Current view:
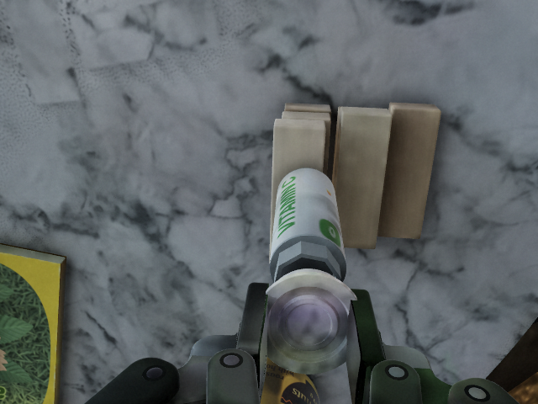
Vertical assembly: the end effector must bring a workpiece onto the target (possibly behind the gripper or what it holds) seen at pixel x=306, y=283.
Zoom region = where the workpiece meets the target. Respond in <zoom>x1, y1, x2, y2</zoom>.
<zoom>240, 240, 400, 400</zoom>
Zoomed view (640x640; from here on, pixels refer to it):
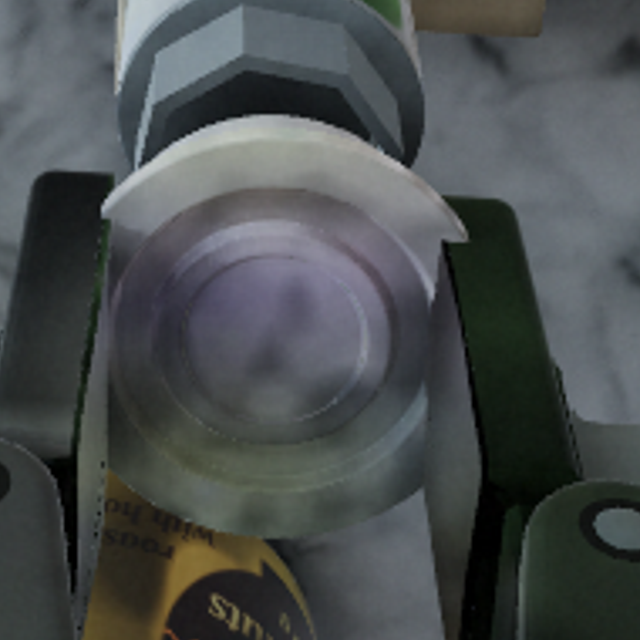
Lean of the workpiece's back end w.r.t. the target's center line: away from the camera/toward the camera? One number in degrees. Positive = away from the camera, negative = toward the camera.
-9
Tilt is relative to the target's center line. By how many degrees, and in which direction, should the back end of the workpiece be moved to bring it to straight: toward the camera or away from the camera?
9°, away from the camera
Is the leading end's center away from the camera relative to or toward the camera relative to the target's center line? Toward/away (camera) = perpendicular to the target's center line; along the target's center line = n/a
Away
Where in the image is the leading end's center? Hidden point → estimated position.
(270, 270)
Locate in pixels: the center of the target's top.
(266, 172)
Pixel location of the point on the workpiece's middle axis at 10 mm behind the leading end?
(273, 325)
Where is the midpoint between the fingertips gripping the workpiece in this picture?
(271, 279)
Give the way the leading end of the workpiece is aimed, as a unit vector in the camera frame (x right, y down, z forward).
[0.05, -0.25, 0.97]
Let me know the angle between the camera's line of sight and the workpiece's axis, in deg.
26°
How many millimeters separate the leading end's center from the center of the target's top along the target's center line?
7.2 mm
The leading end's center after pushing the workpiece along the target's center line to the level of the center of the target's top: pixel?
(269, 223)
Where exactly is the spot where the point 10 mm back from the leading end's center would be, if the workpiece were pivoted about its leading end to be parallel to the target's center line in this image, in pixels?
(272, 342)
